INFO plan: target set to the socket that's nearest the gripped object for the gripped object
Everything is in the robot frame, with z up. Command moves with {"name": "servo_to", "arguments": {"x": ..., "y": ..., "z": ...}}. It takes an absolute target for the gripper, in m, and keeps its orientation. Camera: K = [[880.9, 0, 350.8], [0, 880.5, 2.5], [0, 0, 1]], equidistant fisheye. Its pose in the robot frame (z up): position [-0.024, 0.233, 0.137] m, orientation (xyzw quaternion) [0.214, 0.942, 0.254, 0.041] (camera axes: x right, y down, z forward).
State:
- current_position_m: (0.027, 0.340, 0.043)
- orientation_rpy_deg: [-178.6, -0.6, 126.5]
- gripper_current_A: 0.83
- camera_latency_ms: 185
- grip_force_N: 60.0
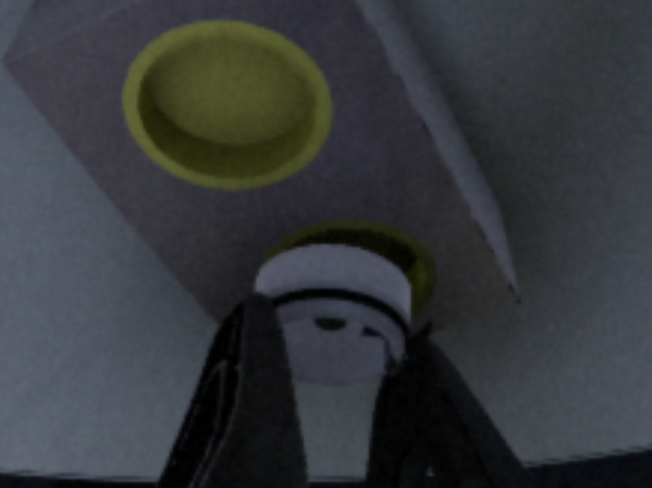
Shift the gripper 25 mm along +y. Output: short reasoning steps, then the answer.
Now at (0.027, 0.340, 0.043)
Move by (0.000, 0.025, 0.000)
x: 0.027 + 0.000 = 0.027
y: 0.340 + 0.025 = 0.365
z: 0.043 + 0.000 = 0.043
=> {"name": "servo_to", "arguments": {"x": 0.027, "y": 0.365, "z": 0.043}}

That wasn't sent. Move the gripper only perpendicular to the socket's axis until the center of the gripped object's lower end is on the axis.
{"name": "servo_to", "arguments": {"x": 0.026, "y": 0.345, "z": 0.043}}
